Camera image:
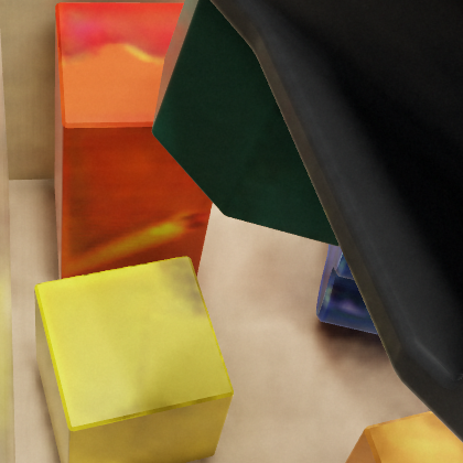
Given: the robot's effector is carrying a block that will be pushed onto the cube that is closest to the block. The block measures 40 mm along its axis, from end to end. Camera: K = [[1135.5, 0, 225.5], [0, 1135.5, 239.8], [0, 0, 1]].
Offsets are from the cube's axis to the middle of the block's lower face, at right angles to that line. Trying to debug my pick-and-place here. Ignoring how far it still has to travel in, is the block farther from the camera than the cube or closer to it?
Farther
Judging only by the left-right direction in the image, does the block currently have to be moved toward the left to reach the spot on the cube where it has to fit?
Yes
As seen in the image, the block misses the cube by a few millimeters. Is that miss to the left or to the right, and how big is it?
To the right, 17.1 mm
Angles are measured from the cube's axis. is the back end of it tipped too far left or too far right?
right
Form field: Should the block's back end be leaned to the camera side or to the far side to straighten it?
The back end should be leaned 8.7° to the camera side.
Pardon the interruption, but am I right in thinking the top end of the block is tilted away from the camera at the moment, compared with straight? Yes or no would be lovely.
Yes
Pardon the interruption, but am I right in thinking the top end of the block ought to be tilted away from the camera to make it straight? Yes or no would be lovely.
No
